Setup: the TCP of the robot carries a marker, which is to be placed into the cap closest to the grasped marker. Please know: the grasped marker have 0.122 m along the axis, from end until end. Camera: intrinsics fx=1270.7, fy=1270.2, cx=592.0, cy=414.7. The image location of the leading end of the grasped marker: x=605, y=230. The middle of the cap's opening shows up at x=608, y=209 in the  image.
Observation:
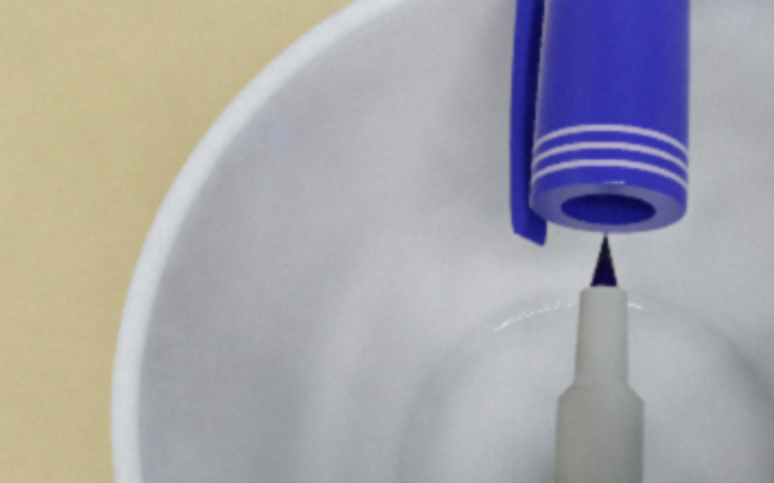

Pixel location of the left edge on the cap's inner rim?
x=560, y=207
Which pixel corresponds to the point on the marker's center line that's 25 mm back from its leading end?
x=599, y=436
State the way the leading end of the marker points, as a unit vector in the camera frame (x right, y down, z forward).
[0.03, -0.97, 0.25]
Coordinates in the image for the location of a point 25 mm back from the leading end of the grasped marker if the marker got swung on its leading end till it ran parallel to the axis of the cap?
x=596, y=440
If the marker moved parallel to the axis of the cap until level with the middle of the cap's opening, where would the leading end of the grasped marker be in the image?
x=606, y=217
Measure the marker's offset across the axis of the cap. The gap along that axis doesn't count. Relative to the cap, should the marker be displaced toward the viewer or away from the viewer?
Toward the viewer
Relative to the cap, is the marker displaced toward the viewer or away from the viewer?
Away from the viewer
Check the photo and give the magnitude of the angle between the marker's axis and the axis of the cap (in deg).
5°
